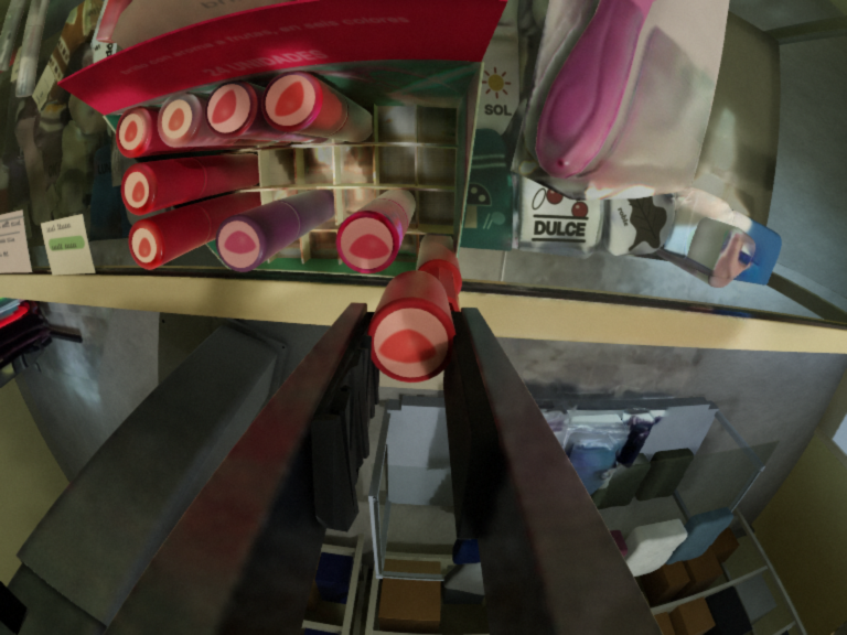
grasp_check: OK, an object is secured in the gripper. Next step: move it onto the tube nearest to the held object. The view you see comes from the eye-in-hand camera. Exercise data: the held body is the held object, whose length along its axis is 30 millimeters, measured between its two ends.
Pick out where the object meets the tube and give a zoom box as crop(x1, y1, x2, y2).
crop(300, 190, 530, 420)
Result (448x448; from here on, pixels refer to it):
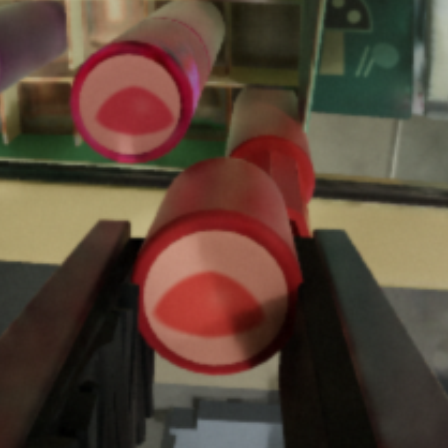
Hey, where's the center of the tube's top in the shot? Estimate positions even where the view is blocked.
(268,242)
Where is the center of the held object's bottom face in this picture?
(223,218)
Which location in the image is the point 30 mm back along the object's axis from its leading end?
(215,299)
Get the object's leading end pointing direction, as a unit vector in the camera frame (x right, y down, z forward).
[0.00, -0.30, 0.96]
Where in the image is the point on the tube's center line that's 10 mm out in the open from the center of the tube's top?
(269,272)
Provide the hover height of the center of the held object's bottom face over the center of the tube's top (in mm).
6 mm
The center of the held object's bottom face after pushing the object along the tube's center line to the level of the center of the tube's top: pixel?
(225,201)
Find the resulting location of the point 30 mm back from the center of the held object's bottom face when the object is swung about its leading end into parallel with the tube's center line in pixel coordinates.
(207,332)
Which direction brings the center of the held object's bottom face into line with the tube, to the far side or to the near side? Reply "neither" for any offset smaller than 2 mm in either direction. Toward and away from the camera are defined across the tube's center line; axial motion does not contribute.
Far side
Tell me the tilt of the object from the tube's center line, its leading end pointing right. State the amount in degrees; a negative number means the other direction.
-1
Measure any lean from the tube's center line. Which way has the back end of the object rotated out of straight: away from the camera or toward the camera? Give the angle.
Toward the camera, 7°
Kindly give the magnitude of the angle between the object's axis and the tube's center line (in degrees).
7°
